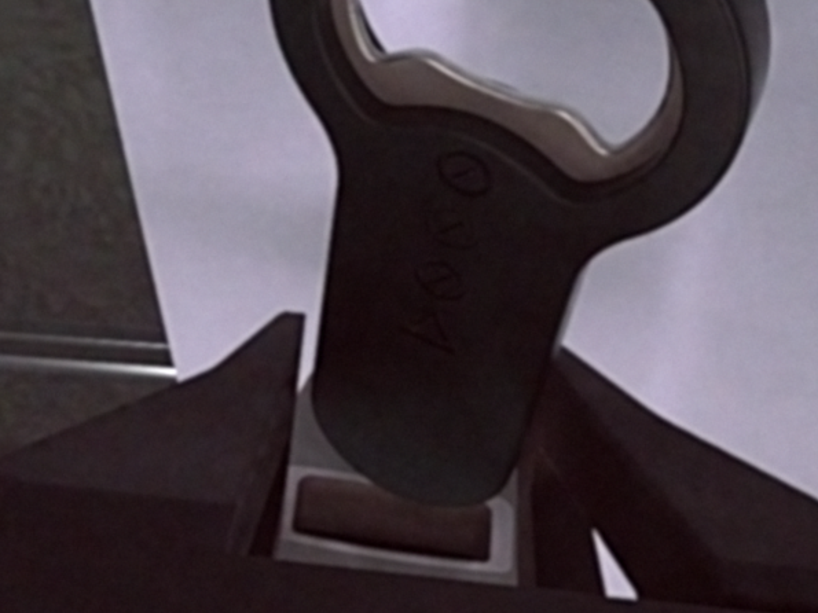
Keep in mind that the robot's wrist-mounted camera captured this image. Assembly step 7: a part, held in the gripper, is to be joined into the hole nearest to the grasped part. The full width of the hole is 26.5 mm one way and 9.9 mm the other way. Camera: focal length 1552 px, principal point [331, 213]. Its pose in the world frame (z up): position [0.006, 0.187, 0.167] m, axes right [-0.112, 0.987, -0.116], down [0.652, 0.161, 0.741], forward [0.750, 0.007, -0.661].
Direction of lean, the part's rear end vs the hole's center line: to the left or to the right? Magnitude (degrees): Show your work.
Leading end at [405, 469]
50 mm back along its center line: [472, 200]
If it were straight, that would be at [479, 207]
The difference has a component of 7.9 px to the left
At about 9.99 px/mm, that's 7.9 / 9.99 = 0.8 mm
Its rear end leans asin(0.8 / 50) = 1° that way, so its leading end points to the right
Answer: Left, 1 deg
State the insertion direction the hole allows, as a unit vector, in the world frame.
[1.00, 0.00, 0.00]
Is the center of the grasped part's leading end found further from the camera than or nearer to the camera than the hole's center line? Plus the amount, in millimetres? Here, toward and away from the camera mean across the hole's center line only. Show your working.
Leading end at [405, 469], hole at [393, 519]
Gap along the axis ≈ 15.0 mm
Pushed straight in, it lands at [388, 529]
Its miss has a component of 11.8 px nearer to the camera
Scale that way ≈ 6.61 px/mm
Offset = 11.8 / 6.61 = 1.8 mm
Answer: Nearer, 1.8 mm
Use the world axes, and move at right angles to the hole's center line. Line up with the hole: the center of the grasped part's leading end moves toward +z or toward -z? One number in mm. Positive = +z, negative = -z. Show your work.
Move to the right ≈ 0.2 mm, along [0.00, 0.99, 0.15]
Move further from the camera ≈ 1.8 mm, along [0.00, 0.15, -0.99]
z: 0.2 × 0.15 + 1.8 × -0.99 = -1.8 mm
Answer: -1.8
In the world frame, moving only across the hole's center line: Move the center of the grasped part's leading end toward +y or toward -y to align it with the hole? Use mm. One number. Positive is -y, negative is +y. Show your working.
Move to the right ≈ 0.2 mm, along [0.00, 0.99, 0.15]
Move further from the camera ≈ 1.8 mm, along [0.00, 0.15, -0.99]
y: 0.2 × 0.99 + 1.8 × 0.15 = 0.5 mm
Answer: -0.5
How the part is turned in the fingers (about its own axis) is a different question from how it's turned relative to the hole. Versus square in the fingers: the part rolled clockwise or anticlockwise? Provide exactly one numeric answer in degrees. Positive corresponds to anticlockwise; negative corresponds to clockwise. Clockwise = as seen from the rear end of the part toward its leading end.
-21
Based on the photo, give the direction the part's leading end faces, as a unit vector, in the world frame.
[1.00, 0.01, 0.02]
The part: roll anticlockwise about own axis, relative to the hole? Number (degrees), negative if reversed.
-20
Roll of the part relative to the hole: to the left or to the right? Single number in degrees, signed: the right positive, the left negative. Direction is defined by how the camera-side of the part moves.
-20
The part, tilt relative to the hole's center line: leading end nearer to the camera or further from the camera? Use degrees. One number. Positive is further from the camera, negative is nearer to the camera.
-1
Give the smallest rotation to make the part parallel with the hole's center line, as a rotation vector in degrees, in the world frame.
[0, 1, -1]
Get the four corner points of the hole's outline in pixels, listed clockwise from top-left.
[298, 471], [493, 502], [490, 567], [289, 536]
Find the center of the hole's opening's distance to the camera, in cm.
21.0 cm
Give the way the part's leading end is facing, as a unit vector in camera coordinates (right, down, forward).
[-0.10, 0.67, 0.74]
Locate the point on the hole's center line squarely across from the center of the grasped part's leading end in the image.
[410, 458]
